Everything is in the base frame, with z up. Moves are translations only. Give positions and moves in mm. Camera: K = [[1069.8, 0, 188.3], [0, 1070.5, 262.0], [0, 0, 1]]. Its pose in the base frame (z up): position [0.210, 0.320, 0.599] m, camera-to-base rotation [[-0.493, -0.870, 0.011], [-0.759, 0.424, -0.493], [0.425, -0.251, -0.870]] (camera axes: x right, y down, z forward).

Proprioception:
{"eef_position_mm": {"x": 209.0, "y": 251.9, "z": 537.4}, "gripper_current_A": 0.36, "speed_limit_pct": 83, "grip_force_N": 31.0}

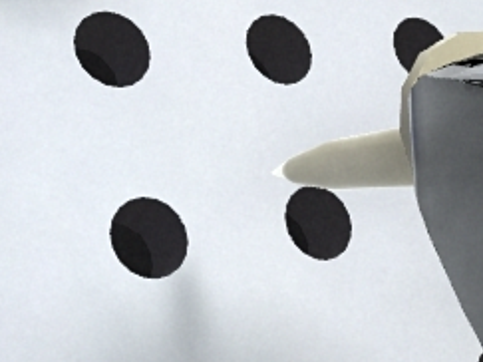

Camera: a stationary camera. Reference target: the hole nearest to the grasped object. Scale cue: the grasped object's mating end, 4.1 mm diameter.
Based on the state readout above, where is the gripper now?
{"x": 209.0, "y": 251.9, "z": 537.4}
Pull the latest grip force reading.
31.0 N
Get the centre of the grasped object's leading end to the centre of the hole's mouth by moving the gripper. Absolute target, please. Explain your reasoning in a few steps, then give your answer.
Now at {"x": 209.0, "y": 251.9, "z": 537.4}
Move by {"x": 0.9, "y": 7.7, "z": -17.3}
x: 209.0 + 0.9 = 209.9
y: 251.9 + 7.7 = 259.6
z: 537.4 - 17.3 = 520.1
=> {"x": 209.9, "y": 259.6, "z": 520.1}
